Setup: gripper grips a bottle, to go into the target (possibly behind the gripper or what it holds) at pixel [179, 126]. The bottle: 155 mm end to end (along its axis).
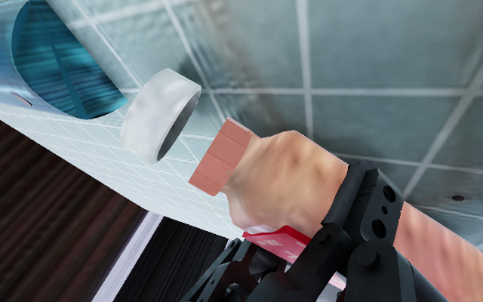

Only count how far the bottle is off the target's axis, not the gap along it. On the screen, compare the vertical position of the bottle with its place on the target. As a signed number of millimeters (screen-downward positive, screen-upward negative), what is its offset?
+3 mm

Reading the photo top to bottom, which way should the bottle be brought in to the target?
Toward the top

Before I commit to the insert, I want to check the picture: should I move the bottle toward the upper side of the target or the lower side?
Move it toward the upper side in the picture.
